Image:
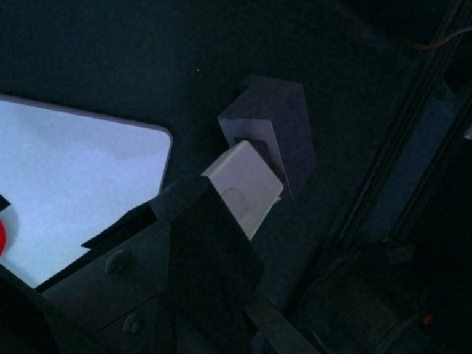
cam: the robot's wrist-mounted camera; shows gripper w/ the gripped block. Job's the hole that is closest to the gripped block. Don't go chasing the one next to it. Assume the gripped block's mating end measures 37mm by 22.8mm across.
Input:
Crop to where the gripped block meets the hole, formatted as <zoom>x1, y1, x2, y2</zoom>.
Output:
<zoom>190, 120, 310, 240</zoom>
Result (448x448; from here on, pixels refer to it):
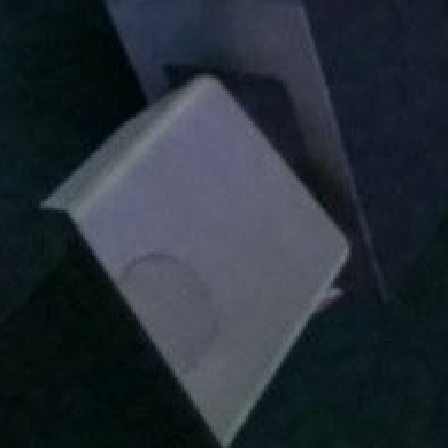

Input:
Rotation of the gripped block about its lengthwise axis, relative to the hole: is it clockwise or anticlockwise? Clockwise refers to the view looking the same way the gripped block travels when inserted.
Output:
Anticlockwise

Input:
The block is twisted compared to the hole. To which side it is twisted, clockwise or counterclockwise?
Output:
Counterclockwise

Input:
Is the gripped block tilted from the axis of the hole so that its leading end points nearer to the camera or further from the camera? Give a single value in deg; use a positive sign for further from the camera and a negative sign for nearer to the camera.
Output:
8.2

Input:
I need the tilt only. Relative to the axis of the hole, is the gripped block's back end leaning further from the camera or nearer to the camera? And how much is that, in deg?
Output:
Nearer, 8.2 degrees
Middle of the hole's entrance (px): [253, 163]
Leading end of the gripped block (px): [242, 179]
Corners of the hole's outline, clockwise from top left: [159, 62], [283, 77], [341, 257], [229, 230]
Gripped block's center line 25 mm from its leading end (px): [158, 278]
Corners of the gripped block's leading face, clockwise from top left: [134, 118], [217, 65], [358, 245], [264, 276]
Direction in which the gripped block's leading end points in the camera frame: [0.53, -0.59, 0.60]
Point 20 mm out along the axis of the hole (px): [185, 247]
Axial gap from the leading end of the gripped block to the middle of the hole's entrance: 4.0 mm
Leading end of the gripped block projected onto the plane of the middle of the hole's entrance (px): [255, 163]
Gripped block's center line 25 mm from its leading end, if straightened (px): [153, 289]
